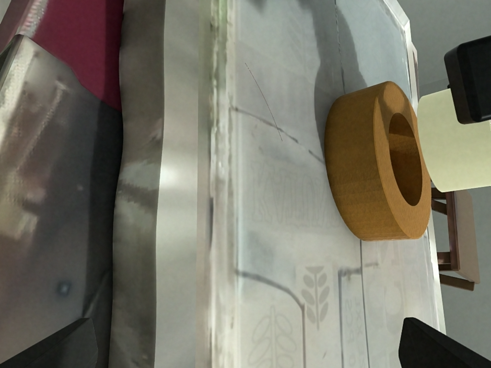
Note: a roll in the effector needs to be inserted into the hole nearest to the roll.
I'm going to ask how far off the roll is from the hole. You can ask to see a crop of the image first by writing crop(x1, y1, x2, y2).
crop(291, 40, 491, 240)
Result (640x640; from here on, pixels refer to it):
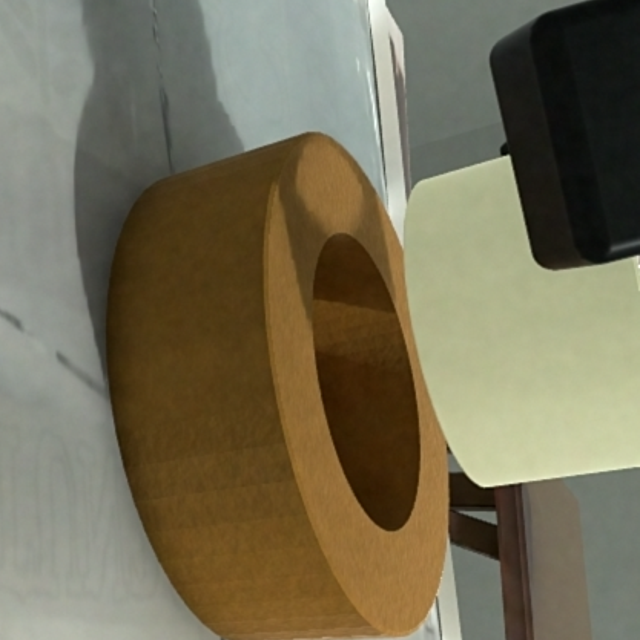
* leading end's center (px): (457, 333)
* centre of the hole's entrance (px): (370, 381)
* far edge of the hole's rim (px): (412, 371)
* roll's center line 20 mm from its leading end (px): (538, 315)
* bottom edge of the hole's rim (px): (399, 529)
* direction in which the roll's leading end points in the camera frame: [-0.75, 0.16, 0.64]
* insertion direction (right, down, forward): [-0.76, 0.15, 0.64]
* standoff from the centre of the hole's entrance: 24.8 mm
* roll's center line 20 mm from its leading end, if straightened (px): (538, 317)
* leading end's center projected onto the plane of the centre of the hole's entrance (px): (363, 351)

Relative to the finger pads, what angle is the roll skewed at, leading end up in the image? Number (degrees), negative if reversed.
0

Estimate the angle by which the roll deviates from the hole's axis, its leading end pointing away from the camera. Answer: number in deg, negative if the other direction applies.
0

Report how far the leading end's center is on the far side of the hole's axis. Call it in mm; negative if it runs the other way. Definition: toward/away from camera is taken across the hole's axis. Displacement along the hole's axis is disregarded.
-1.1

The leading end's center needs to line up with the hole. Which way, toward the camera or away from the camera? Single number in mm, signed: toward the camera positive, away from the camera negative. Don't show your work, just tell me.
-1.1

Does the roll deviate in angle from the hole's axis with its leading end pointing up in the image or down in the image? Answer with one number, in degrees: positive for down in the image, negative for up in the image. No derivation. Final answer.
+1
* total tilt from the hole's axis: 1 deg
